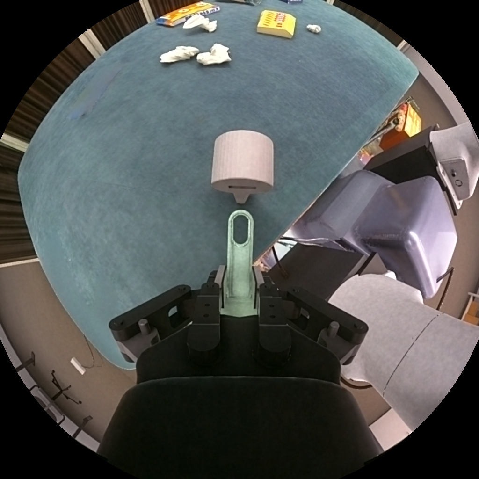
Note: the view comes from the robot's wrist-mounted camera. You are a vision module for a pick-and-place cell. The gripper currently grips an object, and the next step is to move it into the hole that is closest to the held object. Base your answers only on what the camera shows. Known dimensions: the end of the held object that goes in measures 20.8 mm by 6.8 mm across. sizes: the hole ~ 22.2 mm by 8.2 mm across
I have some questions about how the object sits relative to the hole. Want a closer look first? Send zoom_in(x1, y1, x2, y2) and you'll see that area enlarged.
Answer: zoom_in(190, 140, 360, 310)
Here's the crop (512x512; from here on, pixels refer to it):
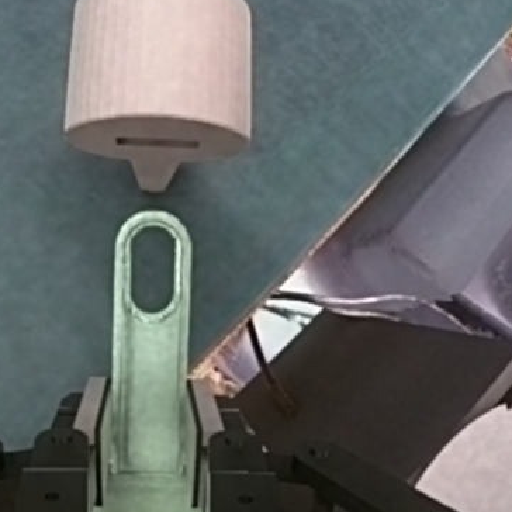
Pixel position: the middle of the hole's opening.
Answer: (157, 142)
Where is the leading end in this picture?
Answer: (154, 210)
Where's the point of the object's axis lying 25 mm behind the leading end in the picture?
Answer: (151, 301)
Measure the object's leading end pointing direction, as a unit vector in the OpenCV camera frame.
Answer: [0.03, -0.98, -0.22]
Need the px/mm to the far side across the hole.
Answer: 0.9
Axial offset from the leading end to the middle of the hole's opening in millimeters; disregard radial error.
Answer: 17 mm
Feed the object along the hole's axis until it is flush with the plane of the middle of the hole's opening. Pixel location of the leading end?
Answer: (157, 148)
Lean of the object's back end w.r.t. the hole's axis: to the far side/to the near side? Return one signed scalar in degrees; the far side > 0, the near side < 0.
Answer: 10
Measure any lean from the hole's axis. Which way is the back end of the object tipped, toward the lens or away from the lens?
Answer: Away from the lens
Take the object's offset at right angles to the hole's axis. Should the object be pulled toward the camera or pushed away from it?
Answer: pulled
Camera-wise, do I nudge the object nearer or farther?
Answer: nearer
